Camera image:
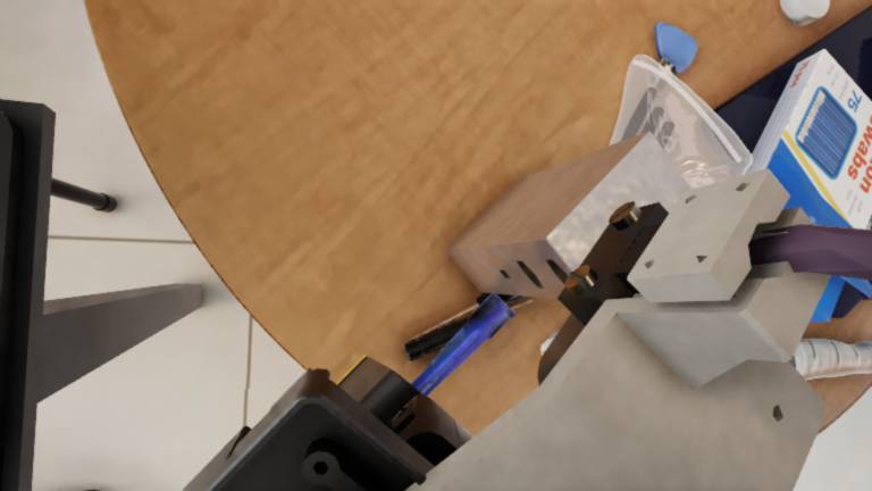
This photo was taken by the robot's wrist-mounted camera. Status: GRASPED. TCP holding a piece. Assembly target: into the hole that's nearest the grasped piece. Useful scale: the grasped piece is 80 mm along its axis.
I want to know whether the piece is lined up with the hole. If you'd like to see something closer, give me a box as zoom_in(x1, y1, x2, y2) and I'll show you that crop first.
zoom_in(410, 260, 570, 420)
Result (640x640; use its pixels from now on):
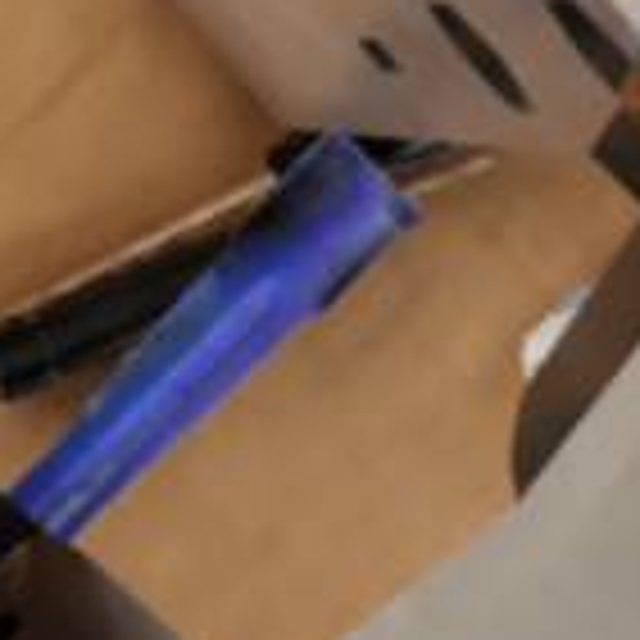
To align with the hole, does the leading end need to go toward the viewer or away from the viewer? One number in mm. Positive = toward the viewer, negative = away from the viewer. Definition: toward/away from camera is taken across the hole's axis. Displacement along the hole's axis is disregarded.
2.0
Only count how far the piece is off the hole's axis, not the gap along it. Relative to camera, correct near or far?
Near
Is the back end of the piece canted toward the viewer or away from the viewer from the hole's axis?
Away
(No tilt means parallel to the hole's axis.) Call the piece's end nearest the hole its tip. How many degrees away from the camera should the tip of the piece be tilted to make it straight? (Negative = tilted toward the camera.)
17°
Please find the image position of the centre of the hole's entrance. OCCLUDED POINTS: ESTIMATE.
(481, 57)
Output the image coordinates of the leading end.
(379, 169)
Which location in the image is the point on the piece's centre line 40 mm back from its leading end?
(73, 484)
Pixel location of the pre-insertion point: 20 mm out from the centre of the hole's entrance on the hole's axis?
(336, 209)
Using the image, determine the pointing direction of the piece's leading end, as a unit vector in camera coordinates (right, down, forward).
[0.70, -0.72, -0.02]
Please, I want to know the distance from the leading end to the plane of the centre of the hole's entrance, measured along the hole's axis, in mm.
13.9 mm
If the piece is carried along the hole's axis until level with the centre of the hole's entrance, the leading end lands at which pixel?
(479, 65)
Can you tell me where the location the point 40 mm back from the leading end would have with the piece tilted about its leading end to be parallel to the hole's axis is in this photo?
(69, 494)
